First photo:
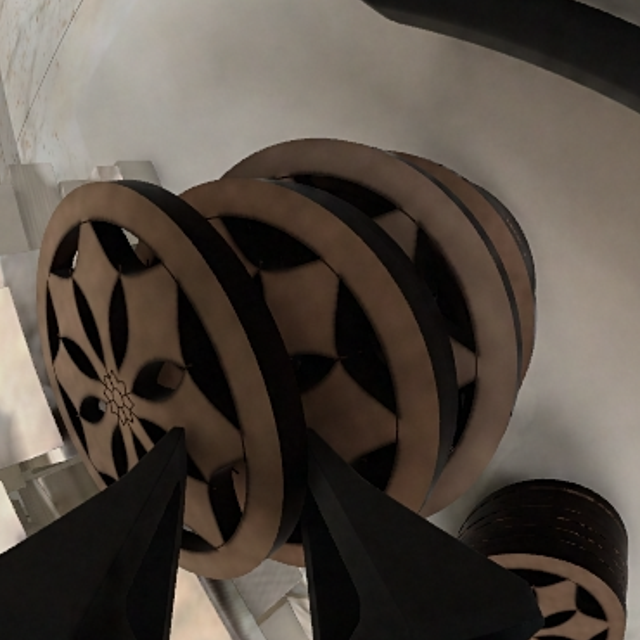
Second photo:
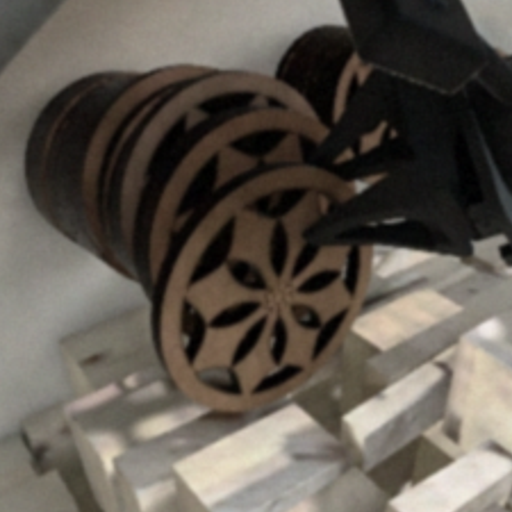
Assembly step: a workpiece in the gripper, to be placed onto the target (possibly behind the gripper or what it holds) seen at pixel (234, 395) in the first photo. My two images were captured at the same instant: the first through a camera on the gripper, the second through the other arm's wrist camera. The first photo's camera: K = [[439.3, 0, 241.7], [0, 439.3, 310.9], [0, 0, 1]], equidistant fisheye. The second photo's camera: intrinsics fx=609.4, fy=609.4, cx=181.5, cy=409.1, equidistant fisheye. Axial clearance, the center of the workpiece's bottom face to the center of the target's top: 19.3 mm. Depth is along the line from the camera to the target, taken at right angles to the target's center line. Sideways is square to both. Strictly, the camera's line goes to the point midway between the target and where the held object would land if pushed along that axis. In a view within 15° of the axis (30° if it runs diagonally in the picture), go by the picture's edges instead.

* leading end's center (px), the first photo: (142, 388)
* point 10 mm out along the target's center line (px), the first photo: (212, 405)
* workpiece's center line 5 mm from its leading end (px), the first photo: (129, 393)
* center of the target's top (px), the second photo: (264, 234)
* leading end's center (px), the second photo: (267, 289)
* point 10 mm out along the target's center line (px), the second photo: (276, 241)
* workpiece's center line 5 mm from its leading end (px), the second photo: (273, 293)
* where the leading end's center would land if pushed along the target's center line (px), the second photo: (245, 275)
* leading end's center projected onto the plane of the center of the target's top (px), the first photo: (186, 372)
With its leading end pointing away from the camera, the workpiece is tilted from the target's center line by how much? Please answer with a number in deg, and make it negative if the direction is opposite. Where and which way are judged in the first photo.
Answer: -1
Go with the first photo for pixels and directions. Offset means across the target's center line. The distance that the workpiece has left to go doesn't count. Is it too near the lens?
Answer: No
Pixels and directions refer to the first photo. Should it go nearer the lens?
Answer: Yes
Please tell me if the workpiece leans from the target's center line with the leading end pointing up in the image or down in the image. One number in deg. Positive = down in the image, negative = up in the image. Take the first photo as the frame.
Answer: -1
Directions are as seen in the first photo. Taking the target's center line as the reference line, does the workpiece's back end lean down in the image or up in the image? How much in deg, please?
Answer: 1° down
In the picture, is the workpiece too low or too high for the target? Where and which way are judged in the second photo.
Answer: It's too low in the picture.
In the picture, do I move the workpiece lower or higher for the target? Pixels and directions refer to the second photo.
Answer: Move it higher in the picture.
